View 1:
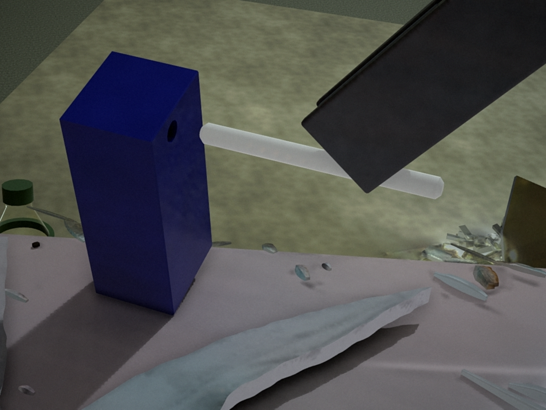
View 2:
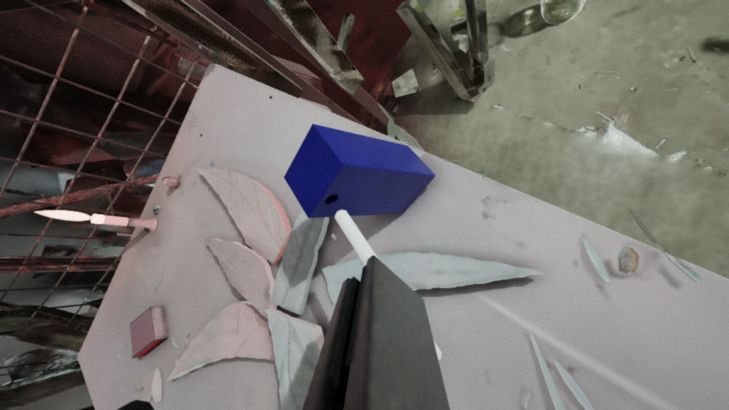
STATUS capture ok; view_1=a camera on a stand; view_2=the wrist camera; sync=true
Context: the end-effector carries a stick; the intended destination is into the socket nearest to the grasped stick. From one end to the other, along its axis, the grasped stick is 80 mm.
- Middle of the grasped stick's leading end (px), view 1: [201, 132]
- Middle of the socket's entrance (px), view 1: [172, 131]
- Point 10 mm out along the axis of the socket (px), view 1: [200, 138]
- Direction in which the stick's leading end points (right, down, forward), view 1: [-0.94, -0.24, 0.26]
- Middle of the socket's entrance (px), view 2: [331, 199]
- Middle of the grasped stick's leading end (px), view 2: [339, 212]
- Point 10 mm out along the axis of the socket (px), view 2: [340, 213]
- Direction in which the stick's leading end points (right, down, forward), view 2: [-0.51, -0.72, 0.47]
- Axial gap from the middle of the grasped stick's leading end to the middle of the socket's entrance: 0.0103 m
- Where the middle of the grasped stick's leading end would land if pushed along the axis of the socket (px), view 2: [329, 198]
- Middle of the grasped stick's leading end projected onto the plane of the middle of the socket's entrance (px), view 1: [173, 125]
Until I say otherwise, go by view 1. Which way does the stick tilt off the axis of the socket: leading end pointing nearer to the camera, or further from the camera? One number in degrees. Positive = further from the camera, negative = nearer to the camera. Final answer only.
0.5
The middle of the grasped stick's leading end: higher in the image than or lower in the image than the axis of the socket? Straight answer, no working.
Higher
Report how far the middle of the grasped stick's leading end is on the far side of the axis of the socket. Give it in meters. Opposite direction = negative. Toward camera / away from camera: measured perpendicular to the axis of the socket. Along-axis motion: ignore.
-0.0007
